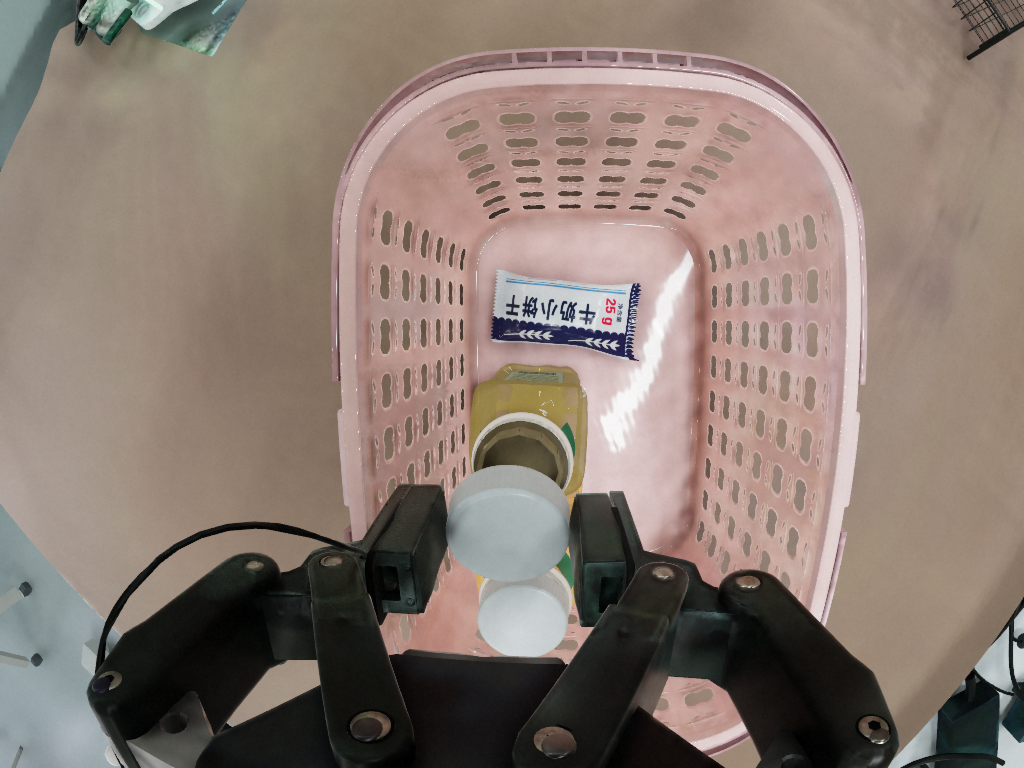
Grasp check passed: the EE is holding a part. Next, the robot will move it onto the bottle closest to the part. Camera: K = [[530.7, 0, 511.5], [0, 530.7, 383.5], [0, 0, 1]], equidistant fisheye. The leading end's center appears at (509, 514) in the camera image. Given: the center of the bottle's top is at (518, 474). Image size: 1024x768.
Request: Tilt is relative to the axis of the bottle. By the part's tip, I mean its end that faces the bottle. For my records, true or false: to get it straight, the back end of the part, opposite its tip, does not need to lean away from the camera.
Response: True
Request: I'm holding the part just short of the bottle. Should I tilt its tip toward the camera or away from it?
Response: Away from the camera.
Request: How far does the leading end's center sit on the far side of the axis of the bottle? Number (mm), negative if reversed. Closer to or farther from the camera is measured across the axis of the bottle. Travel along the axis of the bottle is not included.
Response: +3.3
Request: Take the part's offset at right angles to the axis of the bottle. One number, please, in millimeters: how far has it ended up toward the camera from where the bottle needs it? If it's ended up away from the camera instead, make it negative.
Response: -3.3 mm
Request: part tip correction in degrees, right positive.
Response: 6.7
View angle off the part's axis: 38.9°
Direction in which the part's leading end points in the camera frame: [0.05, -0.42, 0.91]
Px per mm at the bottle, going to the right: 2.6
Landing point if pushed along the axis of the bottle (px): (518, 482)
